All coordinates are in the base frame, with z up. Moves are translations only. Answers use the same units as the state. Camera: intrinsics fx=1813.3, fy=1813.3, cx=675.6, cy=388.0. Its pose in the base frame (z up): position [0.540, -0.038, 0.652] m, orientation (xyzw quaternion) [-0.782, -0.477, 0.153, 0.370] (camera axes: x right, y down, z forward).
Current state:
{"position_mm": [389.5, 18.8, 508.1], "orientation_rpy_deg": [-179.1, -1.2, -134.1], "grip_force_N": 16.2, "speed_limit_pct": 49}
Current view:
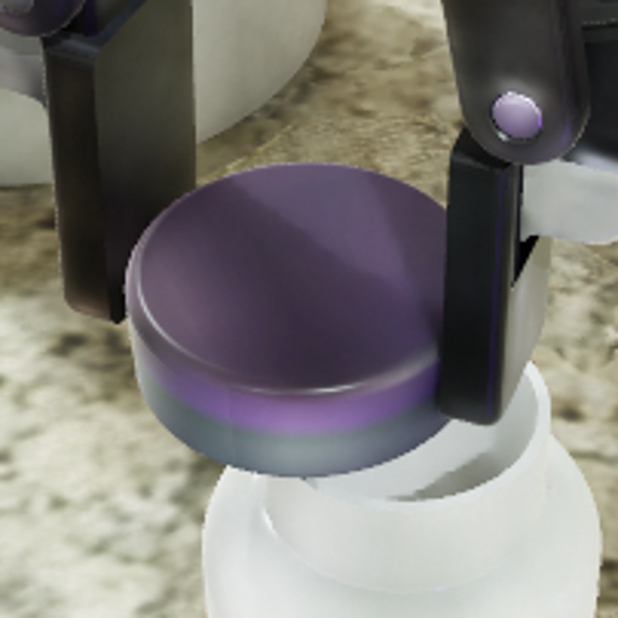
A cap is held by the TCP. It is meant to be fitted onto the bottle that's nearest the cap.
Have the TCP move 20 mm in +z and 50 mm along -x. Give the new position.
[339.5, 18.8, 528.1]
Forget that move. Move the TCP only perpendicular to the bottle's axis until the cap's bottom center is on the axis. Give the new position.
[397.5, 27.5, 508.1]
